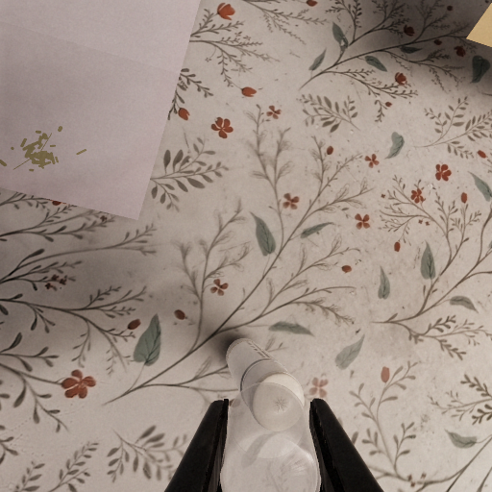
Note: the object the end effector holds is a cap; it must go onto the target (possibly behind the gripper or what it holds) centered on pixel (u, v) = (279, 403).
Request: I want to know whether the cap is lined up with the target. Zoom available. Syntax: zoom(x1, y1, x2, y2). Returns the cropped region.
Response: zoom(170, 332, 330, 492)
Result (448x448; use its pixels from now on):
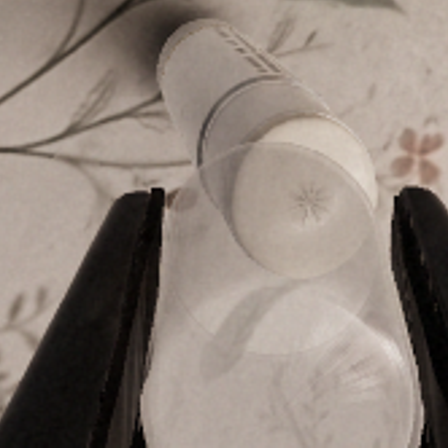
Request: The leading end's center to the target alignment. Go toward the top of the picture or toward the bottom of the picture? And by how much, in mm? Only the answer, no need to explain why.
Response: 2.6 mm down
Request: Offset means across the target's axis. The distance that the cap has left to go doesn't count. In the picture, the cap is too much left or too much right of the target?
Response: Too much left
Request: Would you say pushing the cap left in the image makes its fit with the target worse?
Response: Yes
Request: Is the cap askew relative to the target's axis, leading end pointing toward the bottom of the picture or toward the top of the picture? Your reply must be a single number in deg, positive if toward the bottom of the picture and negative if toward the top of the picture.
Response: -9
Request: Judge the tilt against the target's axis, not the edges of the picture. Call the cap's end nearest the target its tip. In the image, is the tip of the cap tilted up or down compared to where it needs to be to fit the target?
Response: up
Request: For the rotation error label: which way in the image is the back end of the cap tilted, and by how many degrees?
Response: Left, 12°
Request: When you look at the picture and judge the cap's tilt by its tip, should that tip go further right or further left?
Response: The tip should go further left.
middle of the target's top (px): x=308, y=201
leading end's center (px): x=272, y=250
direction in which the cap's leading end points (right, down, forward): [0.04, 0.00, 1.00]
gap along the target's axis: 21.4 mm
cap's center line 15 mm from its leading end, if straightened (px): x=308, y=312
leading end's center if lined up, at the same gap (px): x=358, y=267
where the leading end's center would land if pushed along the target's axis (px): x=236, y=187
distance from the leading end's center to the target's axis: 10.8 mm
